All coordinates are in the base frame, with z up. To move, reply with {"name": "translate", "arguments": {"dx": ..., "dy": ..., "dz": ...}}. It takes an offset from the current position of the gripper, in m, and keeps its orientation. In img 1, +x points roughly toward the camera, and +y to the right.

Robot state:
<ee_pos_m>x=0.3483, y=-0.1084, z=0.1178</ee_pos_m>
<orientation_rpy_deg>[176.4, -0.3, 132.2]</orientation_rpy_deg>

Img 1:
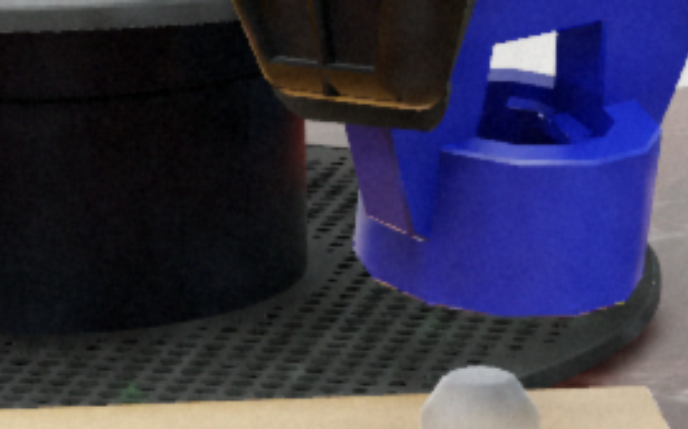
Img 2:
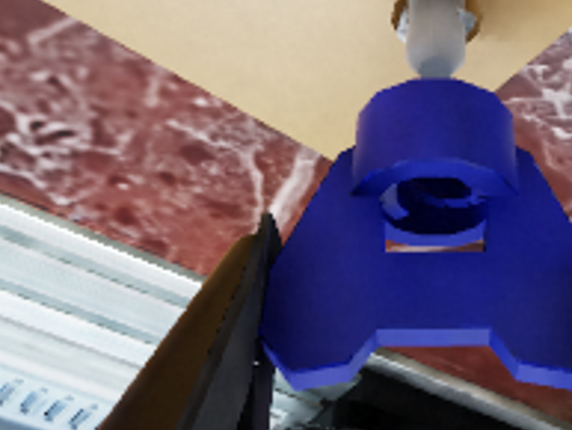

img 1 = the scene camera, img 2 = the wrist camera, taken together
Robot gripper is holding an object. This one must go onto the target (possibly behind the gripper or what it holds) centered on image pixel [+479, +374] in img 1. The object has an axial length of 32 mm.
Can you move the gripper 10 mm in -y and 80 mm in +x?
{"name": "translate", "arguments": {"dx": 0.0800, "dy": -0.0100, "dz": 0.0000}}

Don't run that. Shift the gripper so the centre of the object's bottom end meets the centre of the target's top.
{"name": "translate", "arguments": {"dx": -0.0013, "dy": -0.0013, "dz": -0.0086}}
